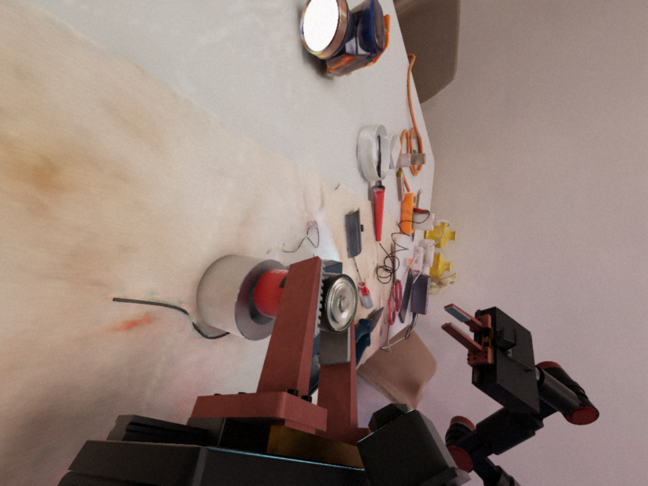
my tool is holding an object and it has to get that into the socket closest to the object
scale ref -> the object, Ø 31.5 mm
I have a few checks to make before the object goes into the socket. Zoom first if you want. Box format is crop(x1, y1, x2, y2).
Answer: crop(220, 220, 380, 380)
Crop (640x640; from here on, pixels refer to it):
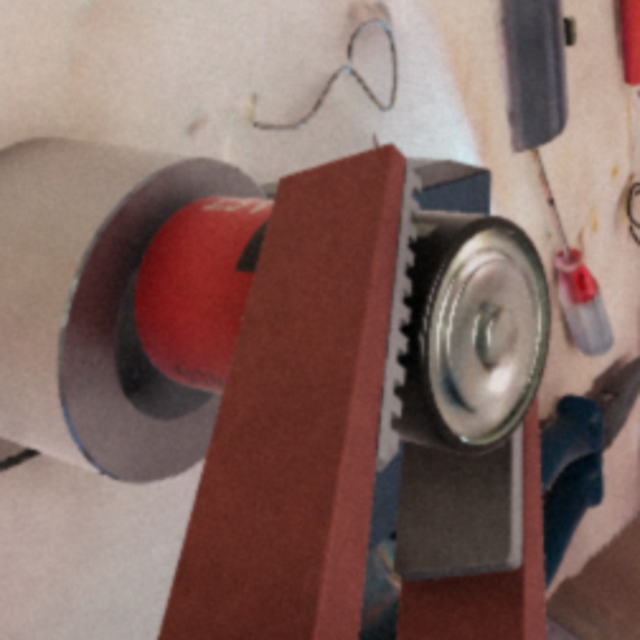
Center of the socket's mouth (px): (189, 318)
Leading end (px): (210, 290)
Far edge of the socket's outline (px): (248, 331)
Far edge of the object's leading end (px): (274, 306)
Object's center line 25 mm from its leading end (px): (317, 306)
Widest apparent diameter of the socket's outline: 207 px
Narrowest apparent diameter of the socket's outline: 129 px
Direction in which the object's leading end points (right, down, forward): [-0.79, 0.02, 0.62]
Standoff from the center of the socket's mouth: 4.7 mm
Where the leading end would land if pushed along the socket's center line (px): (189, 285)
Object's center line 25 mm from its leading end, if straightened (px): (331, 317)
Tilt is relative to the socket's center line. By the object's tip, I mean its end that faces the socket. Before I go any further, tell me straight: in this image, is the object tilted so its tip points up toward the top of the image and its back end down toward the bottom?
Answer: No
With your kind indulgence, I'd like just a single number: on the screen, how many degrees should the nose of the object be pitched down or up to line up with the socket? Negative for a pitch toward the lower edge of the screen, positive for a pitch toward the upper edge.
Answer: +2°
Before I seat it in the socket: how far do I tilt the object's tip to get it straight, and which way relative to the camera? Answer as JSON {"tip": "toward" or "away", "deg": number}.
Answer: {"tip": "toward", "deg": 10}
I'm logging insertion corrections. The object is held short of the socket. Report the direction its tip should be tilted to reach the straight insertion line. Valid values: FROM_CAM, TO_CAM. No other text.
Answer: TO_CAM
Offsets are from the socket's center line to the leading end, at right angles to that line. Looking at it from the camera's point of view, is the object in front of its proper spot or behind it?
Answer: front
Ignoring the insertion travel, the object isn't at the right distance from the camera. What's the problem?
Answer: It's too close to the camera.
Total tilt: 10°
